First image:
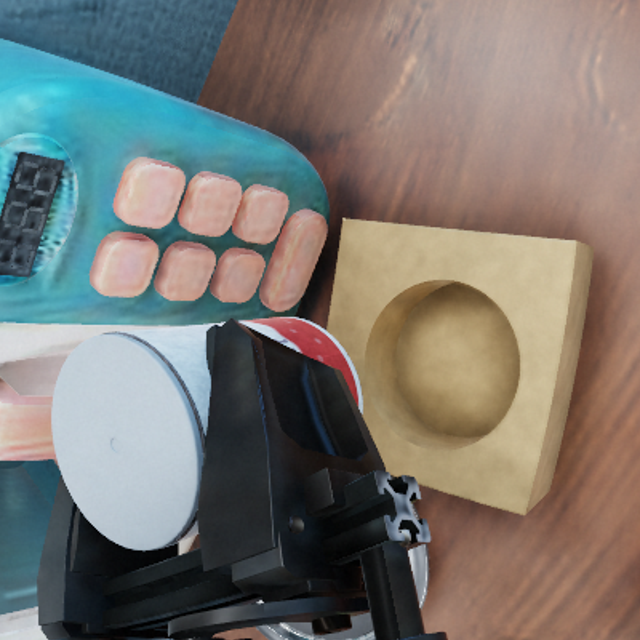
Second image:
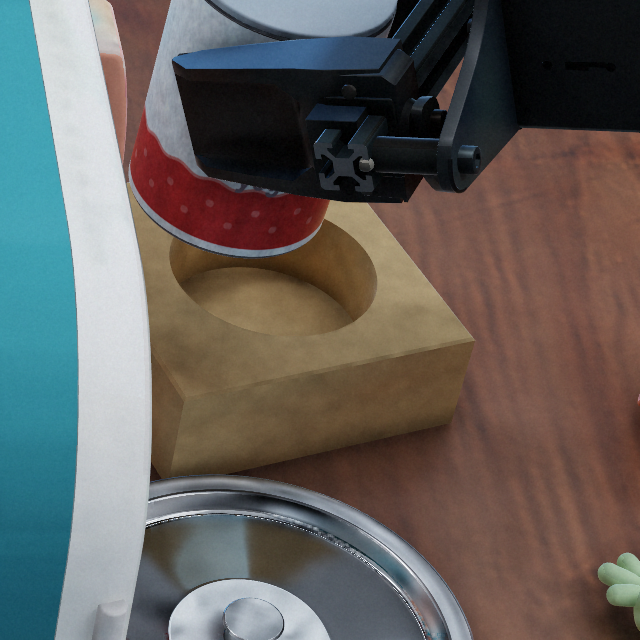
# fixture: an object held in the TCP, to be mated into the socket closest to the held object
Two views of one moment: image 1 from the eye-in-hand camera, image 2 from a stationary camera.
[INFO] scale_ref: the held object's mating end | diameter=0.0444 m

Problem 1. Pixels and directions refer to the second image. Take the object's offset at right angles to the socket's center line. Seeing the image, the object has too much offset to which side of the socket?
The left
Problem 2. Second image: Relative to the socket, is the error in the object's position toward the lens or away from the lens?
Toward the lens
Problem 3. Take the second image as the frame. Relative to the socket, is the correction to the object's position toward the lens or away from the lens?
Away from the lens
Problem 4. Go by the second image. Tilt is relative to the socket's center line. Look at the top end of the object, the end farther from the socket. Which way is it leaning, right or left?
Right
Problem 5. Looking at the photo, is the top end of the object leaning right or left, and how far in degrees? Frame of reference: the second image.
Right, 5°
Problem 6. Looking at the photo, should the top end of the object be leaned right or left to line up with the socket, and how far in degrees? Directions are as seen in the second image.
Left, 5°
